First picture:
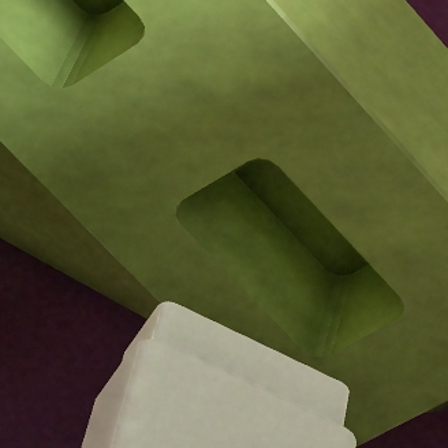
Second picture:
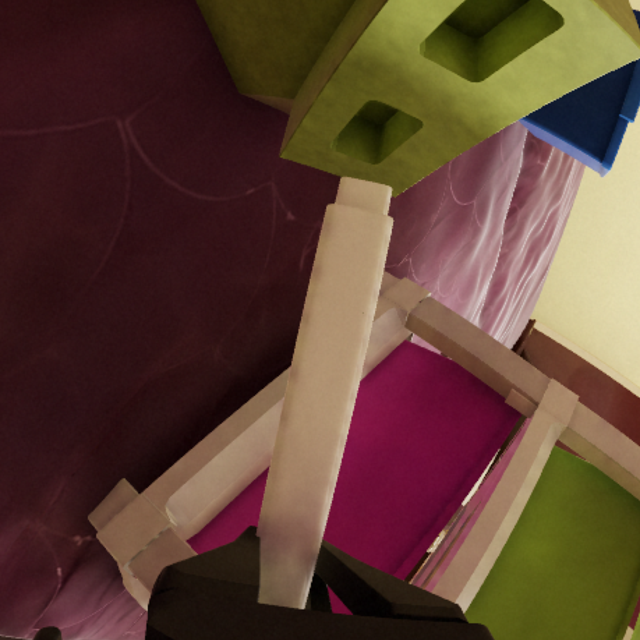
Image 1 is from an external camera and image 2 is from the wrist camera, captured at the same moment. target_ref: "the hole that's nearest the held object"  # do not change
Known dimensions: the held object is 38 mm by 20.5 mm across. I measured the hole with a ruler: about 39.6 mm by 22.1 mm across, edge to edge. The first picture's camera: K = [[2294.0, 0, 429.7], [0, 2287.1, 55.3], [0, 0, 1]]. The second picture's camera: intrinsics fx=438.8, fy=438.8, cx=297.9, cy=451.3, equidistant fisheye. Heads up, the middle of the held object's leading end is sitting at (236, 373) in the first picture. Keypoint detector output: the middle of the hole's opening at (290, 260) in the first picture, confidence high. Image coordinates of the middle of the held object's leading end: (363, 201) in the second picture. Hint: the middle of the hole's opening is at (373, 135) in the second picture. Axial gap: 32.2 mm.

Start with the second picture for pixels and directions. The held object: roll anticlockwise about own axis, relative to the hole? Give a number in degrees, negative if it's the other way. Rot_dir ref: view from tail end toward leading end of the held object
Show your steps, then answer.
Across its leading end, its midline runs from (339, 196) to (386, 206)
Matched to the hole, that would run from (341, 193) to (384, 209)
So it's rolled about 21° anticlockwise
Final answer: 21
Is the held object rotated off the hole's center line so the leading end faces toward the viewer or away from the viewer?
Toward
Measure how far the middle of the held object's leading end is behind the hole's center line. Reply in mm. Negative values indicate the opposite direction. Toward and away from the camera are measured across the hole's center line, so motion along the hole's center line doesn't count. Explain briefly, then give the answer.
The second picture: leading end at (363, 201), hole at (373, 135)
The first picture: leading end at (236, 373), hole at (290, 260)
Let g be the gap along the axis, d the offset away from the second picture's camera, and s the offset to the right in the second picture
s ≈ 0.4 mm
In the second picture it looks 23.9 mm out along the axis: 0.8 g + 0.6 d = 23.9
In the first picture it looks -2.9 mm across the axis (right is positive): 0.96 d + 0.26 s = -2.9
Solving: g = 32.2 mm, d = -3.1 mm
Final answer: -3.1
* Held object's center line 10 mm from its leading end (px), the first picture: (226, 419)
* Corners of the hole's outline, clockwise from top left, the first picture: (166, 209), (264, 151), (413, 311), (315, 363)
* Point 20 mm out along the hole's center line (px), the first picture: (267, 335)
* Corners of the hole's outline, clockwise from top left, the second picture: (370, 97), (427, 123), (376, 166), (327, 148)
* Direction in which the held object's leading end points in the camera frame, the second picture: [0.21, -0.96, -0.17]
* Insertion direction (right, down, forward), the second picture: [0.18, -0.98, -0.10]
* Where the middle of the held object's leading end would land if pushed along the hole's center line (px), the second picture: (375, 130)
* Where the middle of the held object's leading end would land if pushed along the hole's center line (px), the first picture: (275, 250)
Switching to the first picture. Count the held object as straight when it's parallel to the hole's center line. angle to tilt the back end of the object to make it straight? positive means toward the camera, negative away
+3°
